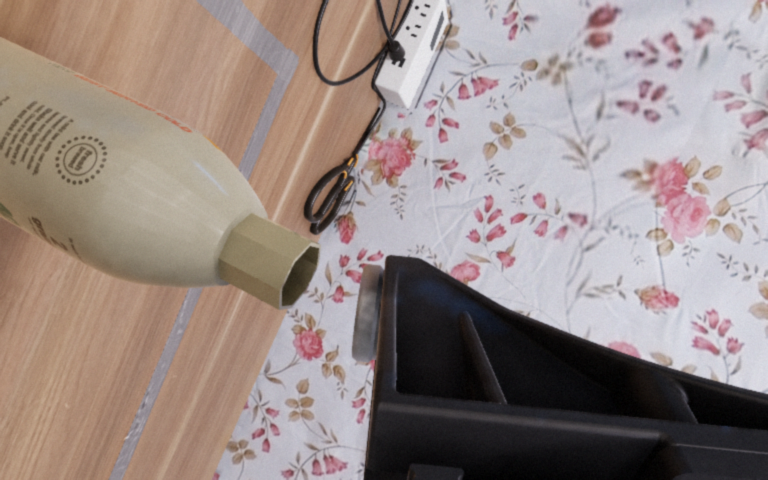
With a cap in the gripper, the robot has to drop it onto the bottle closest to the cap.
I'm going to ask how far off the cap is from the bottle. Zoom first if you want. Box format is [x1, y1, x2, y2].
[240, 220, 420, 400]
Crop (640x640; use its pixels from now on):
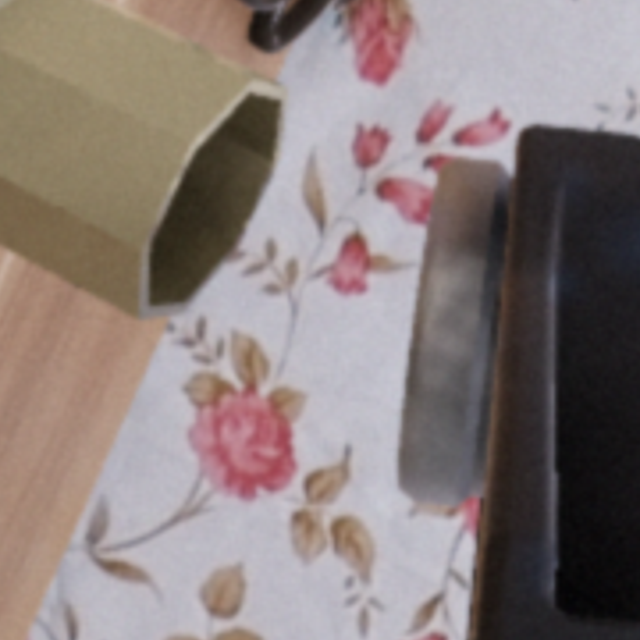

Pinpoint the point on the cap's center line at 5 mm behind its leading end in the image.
(471, 331)

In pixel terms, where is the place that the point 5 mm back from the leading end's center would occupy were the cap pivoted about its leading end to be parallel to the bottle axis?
(465, 347)

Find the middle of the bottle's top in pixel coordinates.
(216, 200)

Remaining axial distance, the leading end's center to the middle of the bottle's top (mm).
24.4 mm

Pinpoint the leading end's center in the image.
(420, 324)

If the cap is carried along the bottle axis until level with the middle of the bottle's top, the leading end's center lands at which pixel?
(208, 215)

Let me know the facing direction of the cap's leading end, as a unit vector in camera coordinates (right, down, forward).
[-0.99, -0.12, 0.02]

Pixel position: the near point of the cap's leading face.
(412, 311)

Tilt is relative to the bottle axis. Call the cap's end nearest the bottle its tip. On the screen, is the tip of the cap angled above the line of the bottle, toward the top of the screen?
No

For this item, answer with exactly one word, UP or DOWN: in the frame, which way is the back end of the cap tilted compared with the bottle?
UP

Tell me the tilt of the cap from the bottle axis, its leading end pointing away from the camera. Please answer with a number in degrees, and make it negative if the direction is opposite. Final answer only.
-8.1

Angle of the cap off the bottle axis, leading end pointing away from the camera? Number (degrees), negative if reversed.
-8.1

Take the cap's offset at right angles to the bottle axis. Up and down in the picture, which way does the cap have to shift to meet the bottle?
Up
